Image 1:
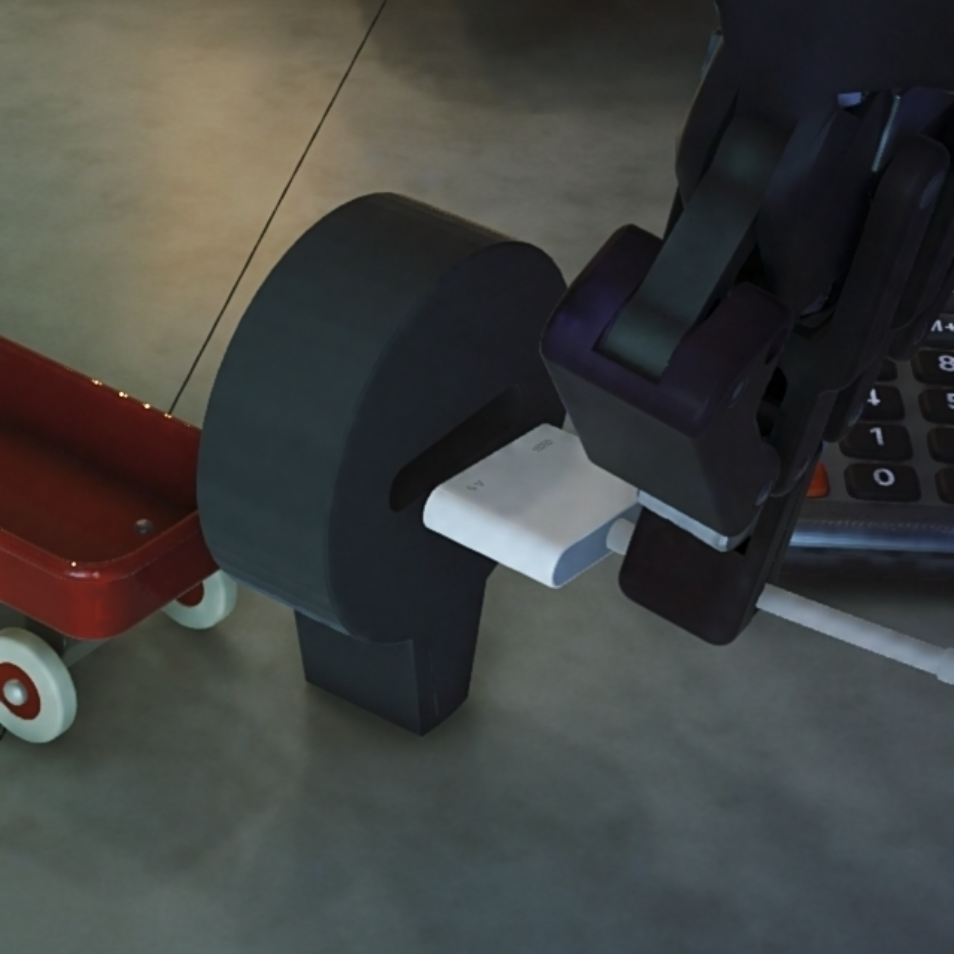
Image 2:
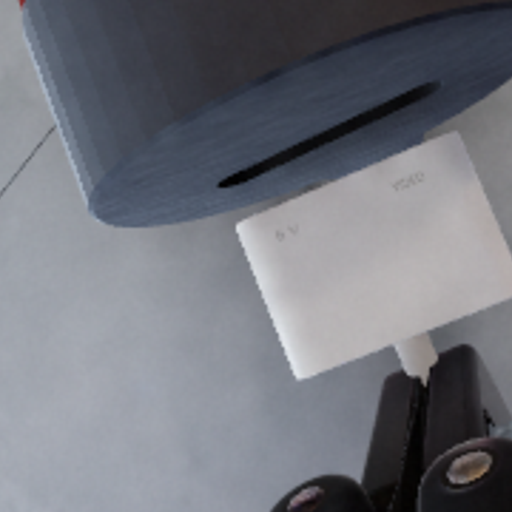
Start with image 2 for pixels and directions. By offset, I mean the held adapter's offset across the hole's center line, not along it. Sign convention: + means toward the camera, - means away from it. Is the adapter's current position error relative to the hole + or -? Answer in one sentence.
The error is -.
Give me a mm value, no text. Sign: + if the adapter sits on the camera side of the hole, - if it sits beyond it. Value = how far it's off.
-2
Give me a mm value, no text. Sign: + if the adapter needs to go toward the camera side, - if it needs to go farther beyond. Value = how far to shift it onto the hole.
2
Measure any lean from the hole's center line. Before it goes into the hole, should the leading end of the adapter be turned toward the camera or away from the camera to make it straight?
away
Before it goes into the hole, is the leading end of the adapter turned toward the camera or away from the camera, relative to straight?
toward
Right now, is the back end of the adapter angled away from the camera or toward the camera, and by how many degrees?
Away from the camera, 2 degrees
